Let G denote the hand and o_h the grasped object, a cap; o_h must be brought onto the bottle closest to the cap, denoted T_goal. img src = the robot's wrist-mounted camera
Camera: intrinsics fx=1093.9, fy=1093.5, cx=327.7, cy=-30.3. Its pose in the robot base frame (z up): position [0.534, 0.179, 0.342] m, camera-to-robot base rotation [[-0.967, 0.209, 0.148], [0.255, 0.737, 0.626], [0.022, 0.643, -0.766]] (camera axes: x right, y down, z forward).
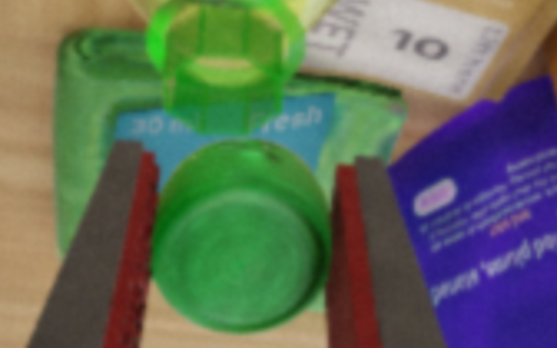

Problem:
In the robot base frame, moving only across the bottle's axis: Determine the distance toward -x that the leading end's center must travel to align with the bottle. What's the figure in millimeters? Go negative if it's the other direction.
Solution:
-4.4
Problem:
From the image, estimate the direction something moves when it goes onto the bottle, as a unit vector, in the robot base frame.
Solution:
[0.00, 0.00, -1.00]
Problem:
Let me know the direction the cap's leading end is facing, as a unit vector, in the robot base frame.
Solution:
[0.13, 0.32, -0.94]
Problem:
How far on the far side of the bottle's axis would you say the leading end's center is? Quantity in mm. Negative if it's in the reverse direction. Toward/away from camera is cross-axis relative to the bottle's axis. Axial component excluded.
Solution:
0.5
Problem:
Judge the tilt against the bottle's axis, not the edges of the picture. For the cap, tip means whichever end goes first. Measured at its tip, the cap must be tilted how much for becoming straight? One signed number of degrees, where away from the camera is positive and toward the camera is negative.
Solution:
-20°
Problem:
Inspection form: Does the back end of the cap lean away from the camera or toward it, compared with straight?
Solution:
The back end leans 20° toward the camera.
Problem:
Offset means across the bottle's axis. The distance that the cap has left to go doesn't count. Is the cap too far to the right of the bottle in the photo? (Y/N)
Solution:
Y
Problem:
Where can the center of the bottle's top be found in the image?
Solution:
(222, 95)
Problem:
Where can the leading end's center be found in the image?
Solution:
(242, 208)
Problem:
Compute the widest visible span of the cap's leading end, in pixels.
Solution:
161
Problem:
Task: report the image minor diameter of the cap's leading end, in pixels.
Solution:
139
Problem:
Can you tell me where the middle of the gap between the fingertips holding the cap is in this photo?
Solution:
(244, 217)
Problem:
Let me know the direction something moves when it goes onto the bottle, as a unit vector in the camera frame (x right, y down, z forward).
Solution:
[-0.02, -0.64, 0.77]
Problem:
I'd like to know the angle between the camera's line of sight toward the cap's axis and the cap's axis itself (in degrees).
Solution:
32
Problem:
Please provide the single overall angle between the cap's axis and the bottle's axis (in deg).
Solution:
20
